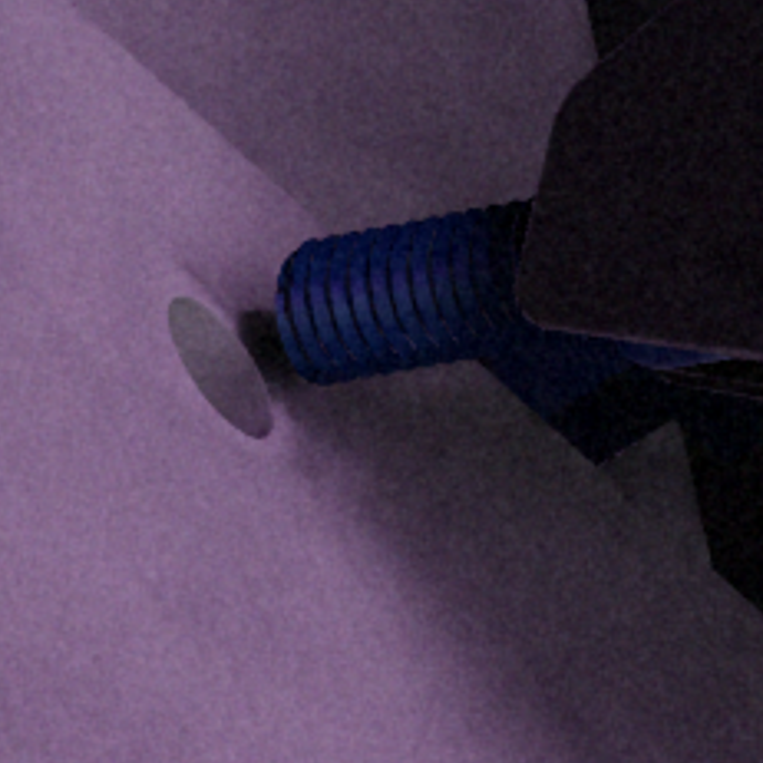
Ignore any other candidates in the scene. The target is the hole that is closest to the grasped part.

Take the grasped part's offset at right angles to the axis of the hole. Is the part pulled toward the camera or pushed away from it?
pushed

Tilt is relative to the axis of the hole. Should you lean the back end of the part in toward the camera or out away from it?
away

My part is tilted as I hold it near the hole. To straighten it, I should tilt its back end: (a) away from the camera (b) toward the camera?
a

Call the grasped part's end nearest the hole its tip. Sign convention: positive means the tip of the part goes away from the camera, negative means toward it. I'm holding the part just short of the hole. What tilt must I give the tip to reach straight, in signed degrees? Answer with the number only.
-12.1

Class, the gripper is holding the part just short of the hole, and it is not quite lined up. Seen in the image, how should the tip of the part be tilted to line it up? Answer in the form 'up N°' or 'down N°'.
down 20.1°

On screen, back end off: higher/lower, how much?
Lower, 20.1°
